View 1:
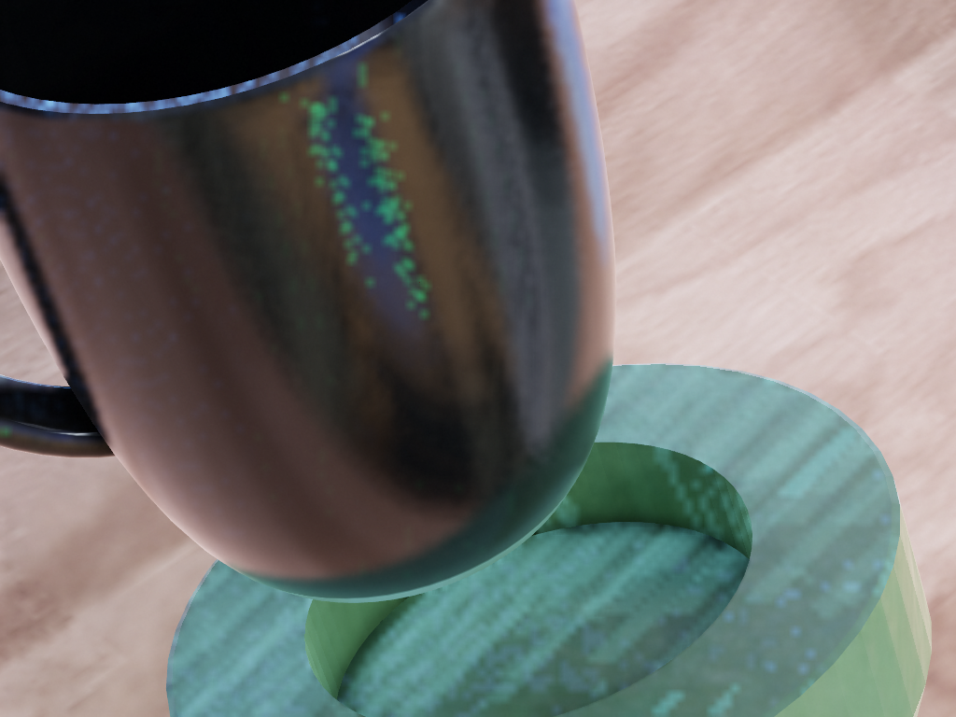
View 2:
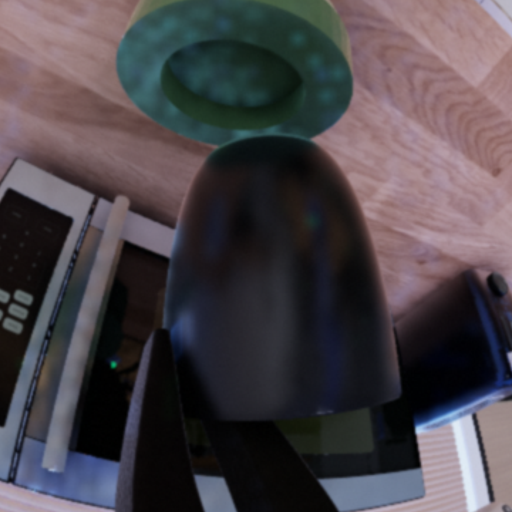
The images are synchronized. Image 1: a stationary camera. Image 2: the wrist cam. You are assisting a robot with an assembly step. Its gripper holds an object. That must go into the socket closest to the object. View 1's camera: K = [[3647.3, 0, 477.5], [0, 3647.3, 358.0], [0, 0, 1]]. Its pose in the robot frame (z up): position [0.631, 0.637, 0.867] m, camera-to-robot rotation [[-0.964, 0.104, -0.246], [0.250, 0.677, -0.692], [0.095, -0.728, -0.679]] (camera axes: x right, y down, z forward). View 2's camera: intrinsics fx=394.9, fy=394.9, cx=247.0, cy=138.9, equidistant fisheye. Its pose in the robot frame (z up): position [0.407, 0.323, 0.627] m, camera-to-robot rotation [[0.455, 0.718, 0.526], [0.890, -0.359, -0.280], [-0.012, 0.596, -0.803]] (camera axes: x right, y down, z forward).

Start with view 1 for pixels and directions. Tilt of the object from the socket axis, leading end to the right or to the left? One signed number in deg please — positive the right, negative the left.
-1
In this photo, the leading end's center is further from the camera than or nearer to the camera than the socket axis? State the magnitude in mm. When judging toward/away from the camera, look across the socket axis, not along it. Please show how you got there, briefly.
View 1: leading end at [397, 461], socket at [526, 580]
View 2: leading end at [266, 169], socket at [231, 91]
Let g be the gap along the axis, d the offset away from view 1's camera, and s the offset to the right in view 1
s ≈ -12.4 mm
In view 1 it looks 22.3 mm out along the axis: 0.83 g + 0.56 d + 0.01 s = 22.3
In view 2 it looks 21.0 mm across the axis (right is positive): -0.83 d - 0.55 s = 21.0
Solving: g = 38.5 mm, d = -17.1 mm
Answer: 17.1 mm nearer
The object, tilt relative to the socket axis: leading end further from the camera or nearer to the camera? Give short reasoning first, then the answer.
If it were straight, the object would be seen about 58° from end-on
It's seen about 48° from end-on
Its tail end leans 58 - 48 = 10° nearer to the camera, so its leading end points further from the camera
Answer: further
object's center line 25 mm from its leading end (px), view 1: [354, 336]
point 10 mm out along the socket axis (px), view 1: [509, 529]
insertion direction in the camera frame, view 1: [0.27, 0.82, 0.51]
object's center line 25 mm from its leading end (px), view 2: [270, 221]
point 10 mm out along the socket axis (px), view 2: [228, 108]
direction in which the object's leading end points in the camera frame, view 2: [-0.04, -0.82, 0.57]
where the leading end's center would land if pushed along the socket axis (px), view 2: [273, 99]
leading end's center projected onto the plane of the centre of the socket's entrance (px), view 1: [470, 666]
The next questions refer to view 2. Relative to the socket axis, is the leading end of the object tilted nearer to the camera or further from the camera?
further
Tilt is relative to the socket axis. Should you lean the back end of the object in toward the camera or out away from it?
away
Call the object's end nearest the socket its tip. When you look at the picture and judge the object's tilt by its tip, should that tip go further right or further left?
The tip should go further right.
